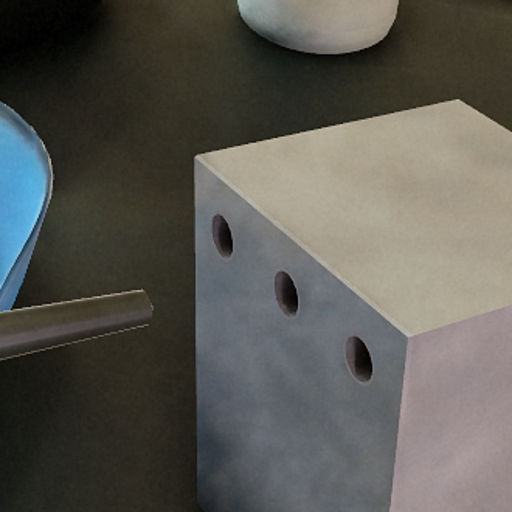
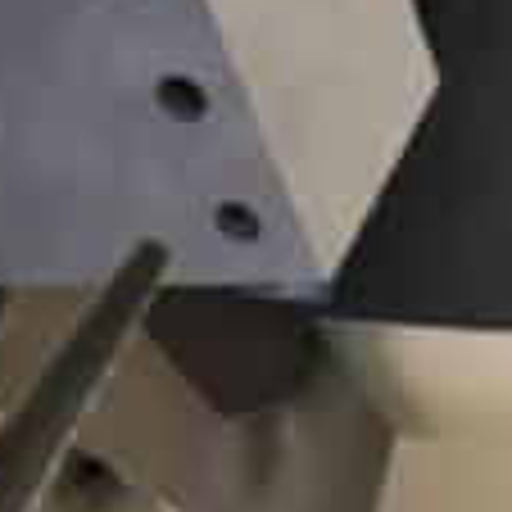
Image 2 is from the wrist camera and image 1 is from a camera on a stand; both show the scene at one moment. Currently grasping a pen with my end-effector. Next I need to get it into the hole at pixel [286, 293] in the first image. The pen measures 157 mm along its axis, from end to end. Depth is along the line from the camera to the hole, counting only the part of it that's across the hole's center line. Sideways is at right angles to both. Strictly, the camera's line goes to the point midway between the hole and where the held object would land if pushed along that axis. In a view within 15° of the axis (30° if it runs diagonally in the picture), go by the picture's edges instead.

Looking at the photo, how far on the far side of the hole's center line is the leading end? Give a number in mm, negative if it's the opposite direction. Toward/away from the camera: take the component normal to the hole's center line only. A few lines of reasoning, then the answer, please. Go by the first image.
The first image: leading end at (152, 306), hole at (286, 293)
The second image: leading end at (155, 248), hole at (181, 99)
Let g be the gap along the axis, d the offset away from the first image's camera, and s the offset downward in the first image
s ≈ -2.8 mm
In the first image it looks 14.8 mm out along the axis: 0.89 g + 0.46 d = 14.8
In the second image it looks 7.1 mm across the axis (right is positive): -1.0 d + 0.06 s = 7.1
Solving: g = 20.4 mm, d = -7.3 mm
Final answer: -7.3
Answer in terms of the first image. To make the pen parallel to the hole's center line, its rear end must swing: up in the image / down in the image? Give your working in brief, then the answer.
Leading end at (152, 306)
10 mm back along its center line: (69, 322)
If it were straight, that would be at (68, 328)
The difference has a component of 5.9 px up in the image
At about 9.3 px/mm, that's 5.9 / 9.3 = 0.6 mm
Its rear end leans asin(0.6 / 10) = 3° that way, so its leading end points down in the image
Final answer: Down
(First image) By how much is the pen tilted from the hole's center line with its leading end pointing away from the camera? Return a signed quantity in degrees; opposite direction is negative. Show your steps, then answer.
If it were straight, the pen would be seen about 68° from end-on
It's seen about 65° from end-on
Its rear end leans 68 - 65 = 3° closer to the camera, so its leading end points farther from the camera
Final answer: +3
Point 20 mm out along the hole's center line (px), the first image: (140, 335)
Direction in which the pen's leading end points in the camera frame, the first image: [0.81, -0.22, 0.55]
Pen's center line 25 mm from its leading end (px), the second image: (24, 450)
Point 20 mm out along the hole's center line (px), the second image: (83, 211)
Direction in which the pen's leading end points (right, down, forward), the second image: [0.35, -0.51, 0.79]
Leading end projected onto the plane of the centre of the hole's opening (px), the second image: (247, 127)
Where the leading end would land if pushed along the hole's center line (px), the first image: (306, 264)
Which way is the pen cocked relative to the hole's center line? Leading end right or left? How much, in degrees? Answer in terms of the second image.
Left, 3°
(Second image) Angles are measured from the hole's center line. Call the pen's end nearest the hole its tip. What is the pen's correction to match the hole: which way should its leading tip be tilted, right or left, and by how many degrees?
Right, 3 degrees
